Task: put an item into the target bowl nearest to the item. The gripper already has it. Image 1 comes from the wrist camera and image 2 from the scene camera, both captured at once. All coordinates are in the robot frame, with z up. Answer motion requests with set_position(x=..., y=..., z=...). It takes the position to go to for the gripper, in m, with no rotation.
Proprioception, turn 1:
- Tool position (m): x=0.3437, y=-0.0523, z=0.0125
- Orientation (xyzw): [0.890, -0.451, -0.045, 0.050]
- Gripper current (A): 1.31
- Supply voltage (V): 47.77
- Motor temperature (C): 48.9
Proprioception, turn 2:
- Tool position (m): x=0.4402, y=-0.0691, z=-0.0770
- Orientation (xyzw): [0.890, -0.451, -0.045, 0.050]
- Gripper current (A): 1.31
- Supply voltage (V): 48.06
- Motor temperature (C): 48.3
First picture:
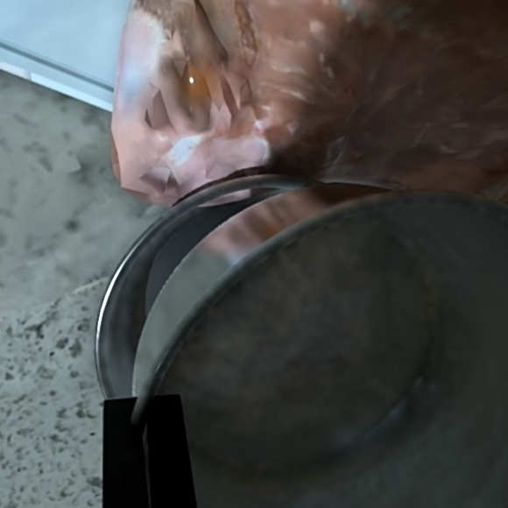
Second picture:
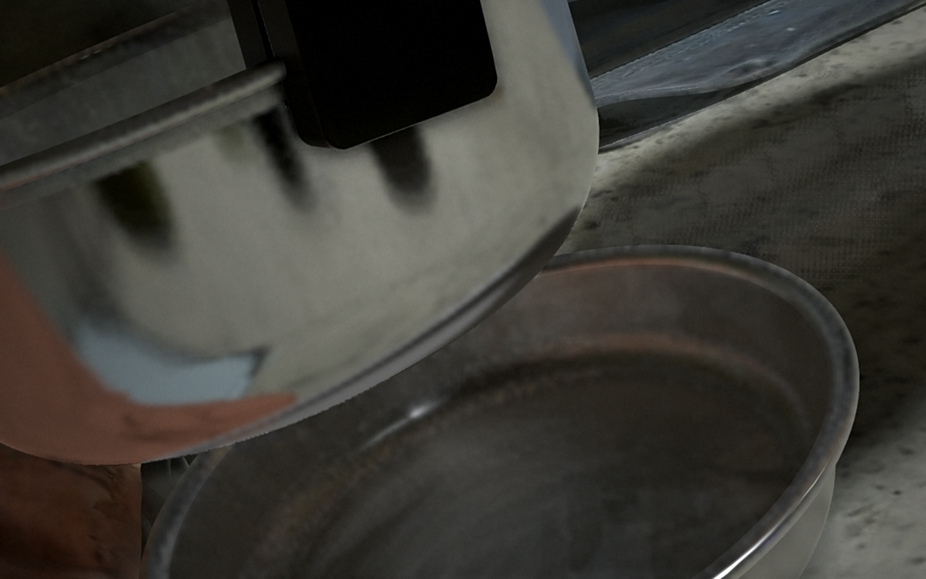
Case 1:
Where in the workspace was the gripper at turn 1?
x=0.3437, y=-0.0523, z=0.0125

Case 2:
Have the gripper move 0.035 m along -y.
set_position(x=0.4402, y=-0.1041, z=-0.0770)

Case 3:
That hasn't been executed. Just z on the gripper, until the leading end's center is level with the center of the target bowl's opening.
set_position(x=0.4402, y=-0.0691, z=-0.1178)
